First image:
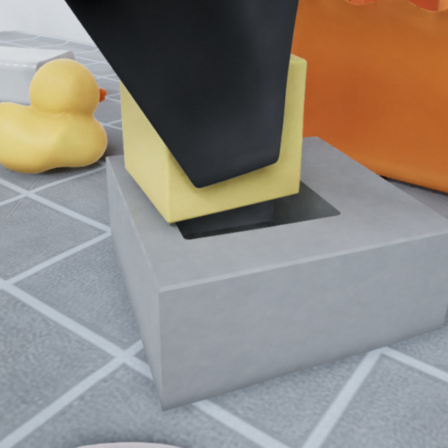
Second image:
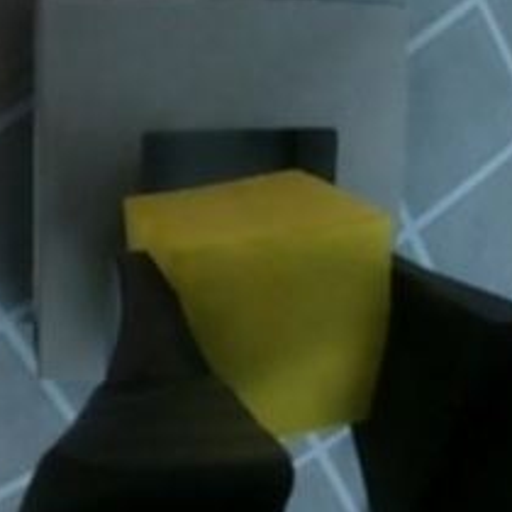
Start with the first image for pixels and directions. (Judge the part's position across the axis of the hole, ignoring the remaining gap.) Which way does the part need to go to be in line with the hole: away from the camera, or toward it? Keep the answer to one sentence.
It needs to go toward the camera.
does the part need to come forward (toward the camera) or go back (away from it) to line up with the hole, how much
forward, 1.9 mm
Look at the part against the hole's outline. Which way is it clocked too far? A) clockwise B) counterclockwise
B
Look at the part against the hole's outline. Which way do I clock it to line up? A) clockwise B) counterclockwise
A
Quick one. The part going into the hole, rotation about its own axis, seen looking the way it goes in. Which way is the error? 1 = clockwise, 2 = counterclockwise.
2
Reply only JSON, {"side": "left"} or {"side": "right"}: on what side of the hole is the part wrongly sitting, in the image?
{"side": "left"}
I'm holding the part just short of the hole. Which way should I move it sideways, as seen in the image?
Right.
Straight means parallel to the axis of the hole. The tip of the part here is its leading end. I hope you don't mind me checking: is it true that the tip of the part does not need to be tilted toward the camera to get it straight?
No
